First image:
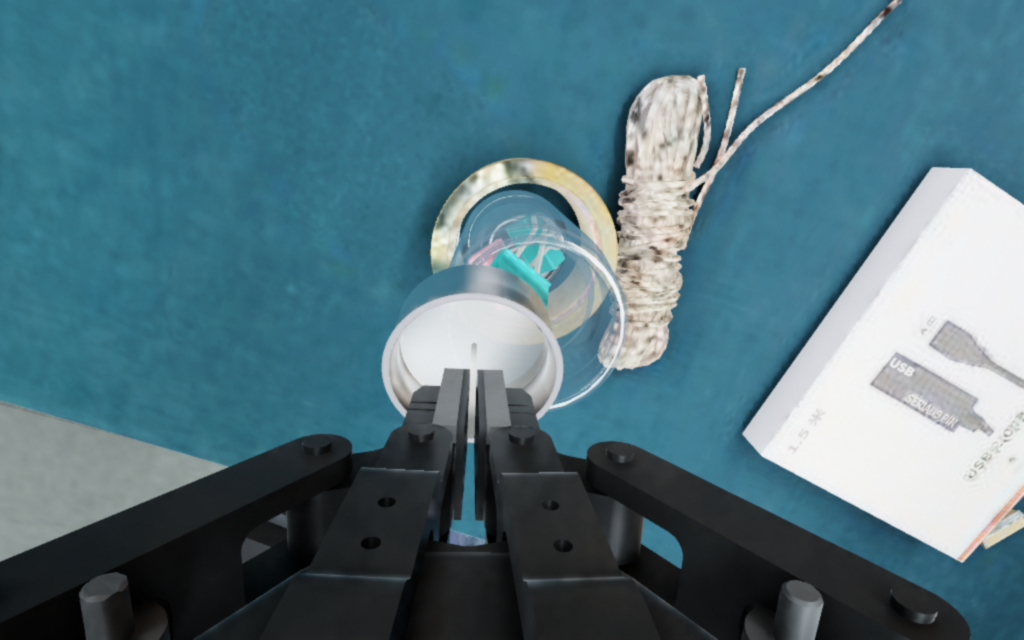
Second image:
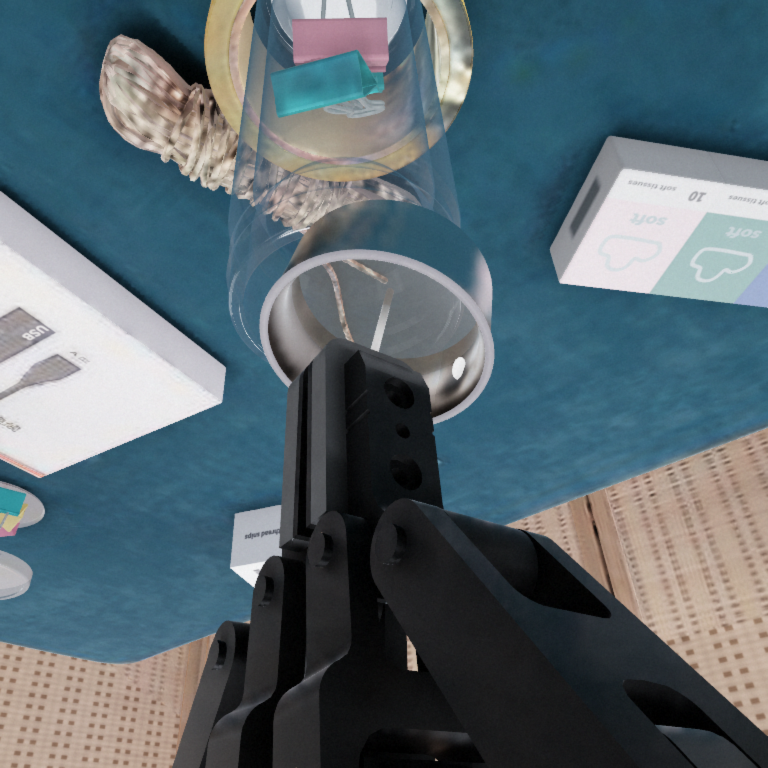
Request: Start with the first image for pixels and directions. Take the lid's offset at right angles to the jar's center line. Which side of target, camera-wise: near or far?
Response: Near.

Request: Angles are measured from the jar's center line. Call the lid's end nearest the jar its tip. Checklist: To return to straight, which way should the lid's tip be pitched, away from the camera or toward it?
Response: The tip should be pitched 14° away from the camera.

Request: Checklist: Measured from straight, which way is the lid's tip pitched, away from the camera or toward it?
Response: The tip is pitched 14° toward the camera.

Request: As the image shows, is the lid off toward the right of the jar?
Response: No

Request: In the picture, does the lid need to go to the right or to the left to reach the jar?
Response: It needs to go to the right.

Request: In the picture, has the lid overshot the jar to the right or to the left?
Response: It has overshot to the left.
